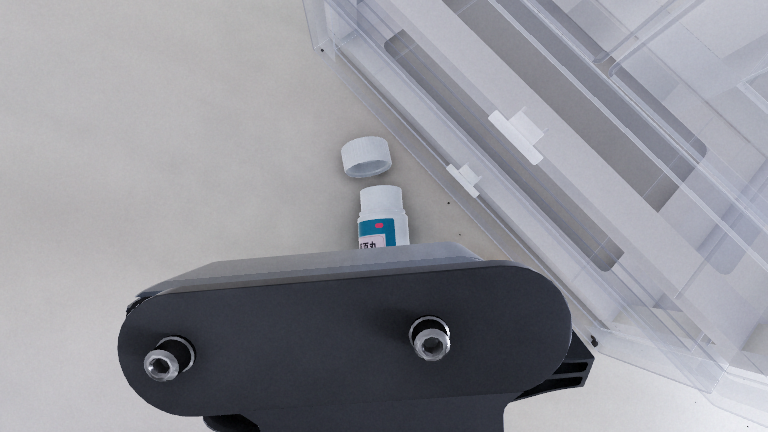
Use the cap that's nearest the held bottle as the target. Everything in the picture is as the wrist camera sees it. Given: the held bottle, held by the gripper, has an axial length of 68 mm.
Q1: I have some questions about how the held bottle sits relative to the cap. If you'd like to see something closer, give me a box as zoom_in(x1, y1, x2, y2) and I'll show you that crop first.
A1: zoom_in(270, 130, 430, 290)
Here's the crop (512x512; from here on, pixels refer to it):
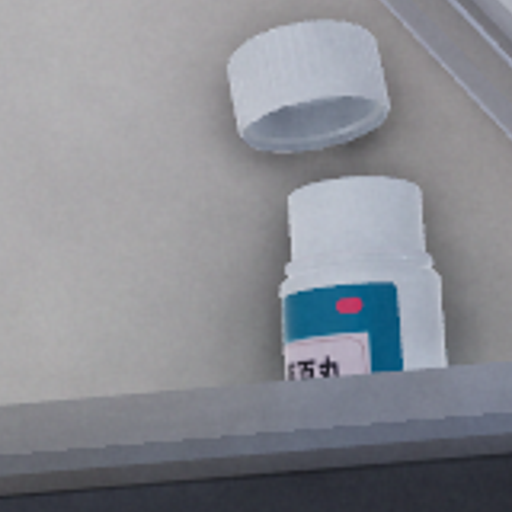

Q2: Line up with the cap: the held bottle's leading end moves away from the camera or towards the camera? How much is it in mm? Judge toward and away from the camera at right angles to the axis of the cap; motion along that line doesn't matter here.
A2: Unclear from this view: probably between 7 mm towards and 3 mm away. A closer look or another angle would help.

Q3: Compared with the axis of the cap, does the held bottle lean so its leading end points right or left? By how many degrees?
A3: right, 7°

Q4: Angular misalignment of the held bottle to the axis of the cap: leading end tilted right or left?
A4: right

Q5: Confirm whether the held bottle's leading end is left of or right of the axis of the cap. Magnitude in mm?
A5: right, 6 mm

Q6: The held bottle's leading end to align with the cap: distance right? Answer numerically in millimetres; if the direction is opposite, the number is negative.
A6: -6

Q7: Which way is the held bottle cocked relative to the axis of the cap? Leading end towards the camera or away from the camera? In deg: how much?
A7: away, 1°

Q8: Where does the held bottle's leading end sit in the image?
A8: (354, 196)

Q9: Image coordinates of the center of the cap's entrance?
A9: (315, 125)

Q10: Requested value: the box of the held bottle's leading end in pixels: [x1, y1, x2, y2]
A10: [288, 176, 420, 212]

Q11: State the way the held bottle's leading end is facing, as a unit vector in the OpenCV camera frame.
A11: [-0.07, -0.98, 0.17]

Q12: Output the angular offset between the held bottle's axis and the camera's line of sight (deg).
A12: 75°

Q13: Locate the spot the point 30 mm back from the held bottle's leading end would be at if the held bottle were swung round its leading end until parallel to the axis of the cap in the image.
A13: (380, 321)

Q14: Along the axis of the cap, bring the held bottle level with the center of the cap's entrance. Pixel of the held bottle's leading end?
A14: (339, 123)
